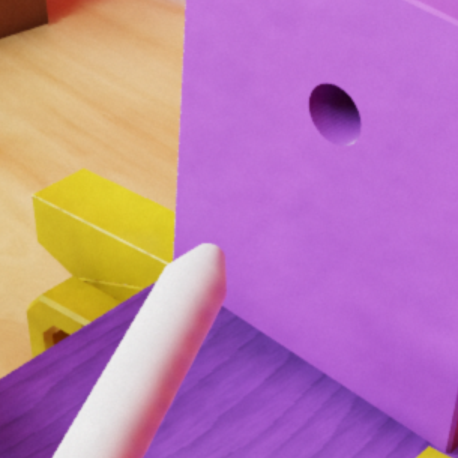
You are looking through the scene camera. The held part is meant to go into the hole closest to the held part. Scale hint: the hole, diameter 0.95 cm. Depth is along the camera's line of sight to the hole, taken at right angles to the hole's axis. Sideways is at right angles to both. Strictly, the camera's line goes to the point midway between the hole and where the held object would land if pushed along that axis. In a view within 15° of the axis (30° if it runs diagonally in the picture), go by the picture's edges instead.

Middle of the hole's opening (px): (334, 115)
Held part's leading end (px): (211, 254)
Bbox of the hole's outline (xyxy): [308, 83, 361, 146]
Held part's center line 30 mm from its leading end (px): (111, 433)
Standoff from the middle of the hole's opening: 30.6 mm
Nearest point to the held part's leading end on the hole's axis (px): (173, 208)
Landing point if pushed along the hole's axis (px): (369, 154)
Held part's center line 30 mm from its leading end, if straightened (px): (9, 382)
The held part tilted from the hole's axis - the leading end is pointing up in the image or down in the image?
Up
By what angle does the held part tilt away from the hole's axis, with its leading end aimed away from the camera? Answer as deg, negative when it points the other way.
16
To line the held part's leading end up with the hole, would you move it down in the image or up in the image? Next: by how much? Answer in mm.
Up, 7.2 mm
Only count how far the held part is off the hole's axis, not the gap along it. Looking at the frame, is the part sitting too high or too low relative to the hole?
Too low
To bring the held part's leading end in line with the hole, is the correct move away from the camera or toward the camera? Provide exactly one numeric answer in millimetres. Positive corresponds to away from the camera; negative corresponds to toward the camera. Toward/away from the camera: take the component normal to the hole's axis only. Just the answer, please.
1.8
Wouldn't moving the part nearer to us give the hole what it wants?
No
